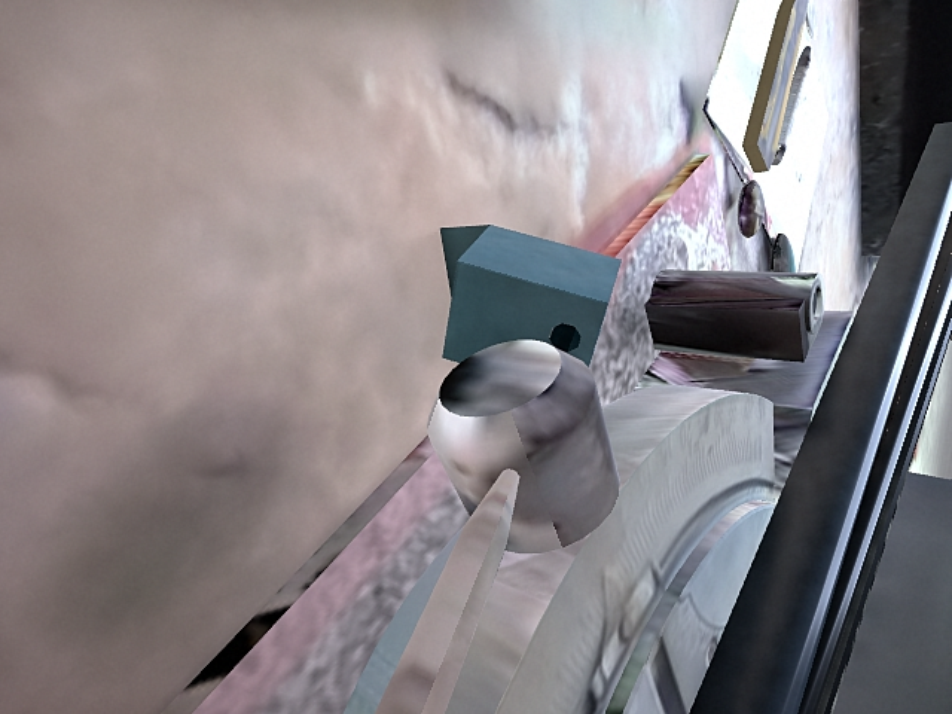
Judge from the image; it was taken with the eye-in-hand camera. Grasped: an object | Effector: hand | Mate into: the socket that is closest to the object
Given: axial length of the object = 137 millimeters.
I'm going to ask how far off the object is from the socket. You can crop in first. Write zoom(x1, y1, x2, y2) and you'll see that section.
zoom(340, 210, 740, 610)
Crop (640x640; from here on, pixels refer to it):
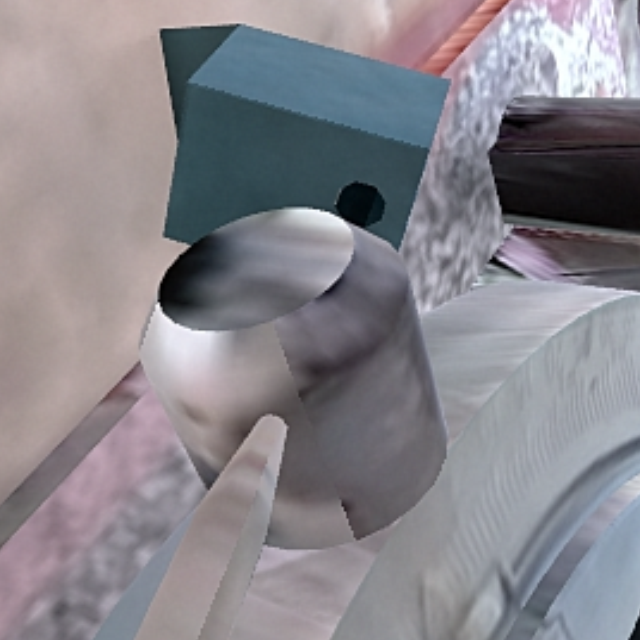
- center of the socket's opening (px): [360, 204]
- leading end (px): [272, 427]
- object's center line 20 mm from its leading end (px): [230, 526]
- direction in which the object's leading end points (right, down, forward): [0.29, -0.41, 0.87]
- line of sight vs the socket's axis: 29 degrees
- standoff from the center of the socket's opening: 70 mm
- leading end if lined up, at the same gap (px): [265, 440]
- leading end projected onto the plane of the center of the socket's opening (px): [366, 193]
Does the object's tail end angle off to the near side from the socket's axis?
yes
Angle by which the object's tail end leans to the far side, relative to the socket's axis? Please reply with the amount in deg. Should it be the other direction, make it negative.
-4
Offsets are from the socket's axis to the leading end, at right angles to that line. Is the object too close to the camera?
Yes.
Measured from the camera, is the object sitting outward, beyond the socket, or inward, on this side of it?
Inward
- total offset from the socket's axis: 3 mm
